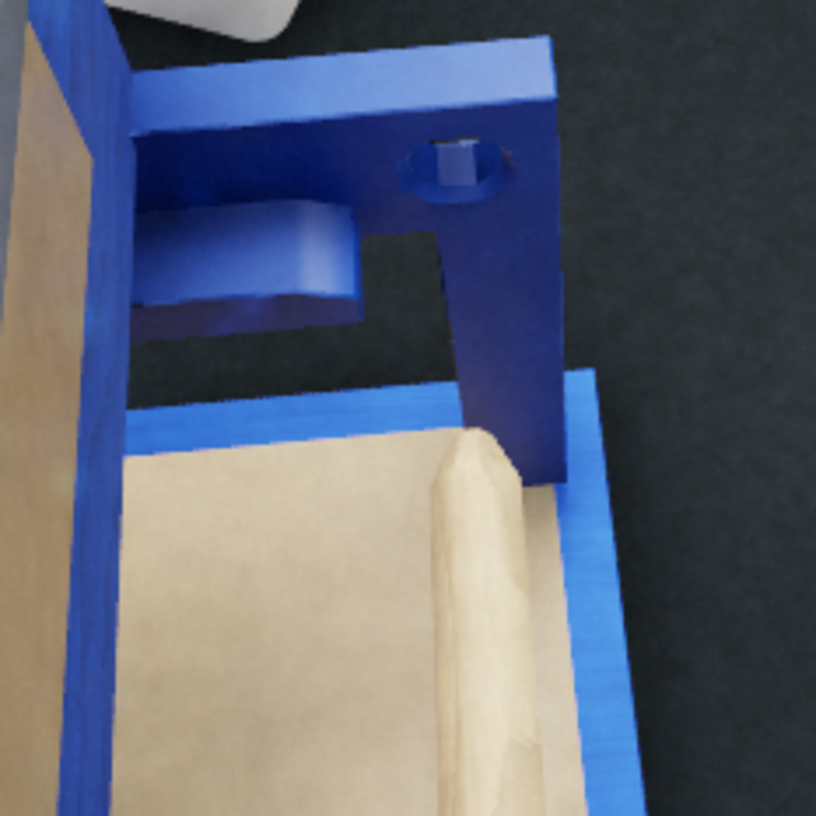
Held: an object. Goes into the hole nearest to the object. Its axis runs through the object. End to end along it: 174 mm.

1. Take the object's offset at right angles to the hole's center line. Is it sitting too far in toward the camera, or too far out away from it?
Too far in toward the camera
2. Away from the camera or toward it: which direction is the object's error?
Toward the camera.
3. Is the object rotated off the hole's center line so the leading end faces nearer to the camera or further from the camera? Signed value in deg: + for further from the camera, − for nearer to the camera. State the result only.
15
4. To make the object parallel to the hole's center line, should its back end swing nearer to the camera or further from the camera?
further
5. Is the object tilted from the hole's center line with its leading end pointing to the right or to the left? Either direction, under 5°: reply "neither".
neither
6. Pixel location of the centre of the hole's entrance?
[455, 170]
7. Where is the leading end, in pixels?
[472, 438]
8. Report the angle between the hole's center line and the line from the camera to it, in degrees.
57°
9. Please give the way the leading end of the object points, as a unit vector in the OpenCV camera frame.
[-0.06, -0.71, 0.70]
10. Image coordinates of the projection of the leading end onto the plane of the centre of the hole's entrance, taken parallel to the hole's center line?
[450, 137]
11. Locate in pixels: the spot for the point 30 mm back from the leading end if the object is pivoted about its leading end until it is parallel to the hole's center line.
[498, 773]
